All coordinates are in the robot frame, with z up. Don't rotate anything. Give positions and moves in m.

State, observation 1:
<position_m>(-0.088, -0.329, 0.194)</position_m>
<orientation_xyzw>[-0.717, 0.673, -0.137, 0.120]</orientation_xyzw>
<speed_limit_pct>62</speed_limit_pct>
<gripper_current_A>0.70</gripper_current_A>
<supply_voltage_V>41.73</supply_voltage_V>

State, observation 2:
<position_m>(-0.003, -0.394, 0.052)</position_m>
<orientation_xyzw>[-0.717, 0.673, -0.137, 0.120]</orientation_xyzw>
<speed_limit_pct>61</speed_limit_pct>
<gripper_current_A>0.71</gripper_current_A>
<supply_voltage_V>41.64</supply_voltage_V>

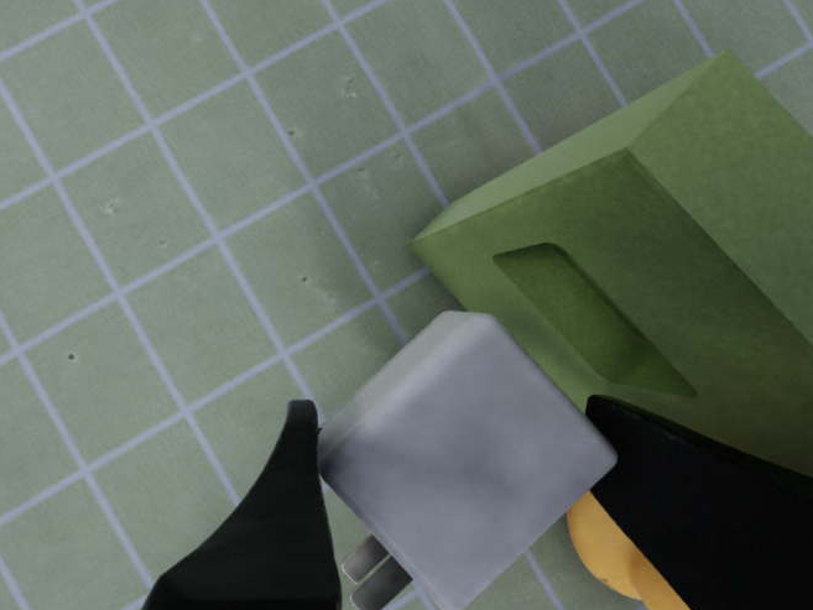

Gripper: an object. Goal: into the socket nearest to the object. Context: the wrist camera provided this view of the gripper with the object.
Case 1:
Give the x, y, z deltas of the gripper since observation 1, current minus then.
(0.085, -0.065, -0.142)
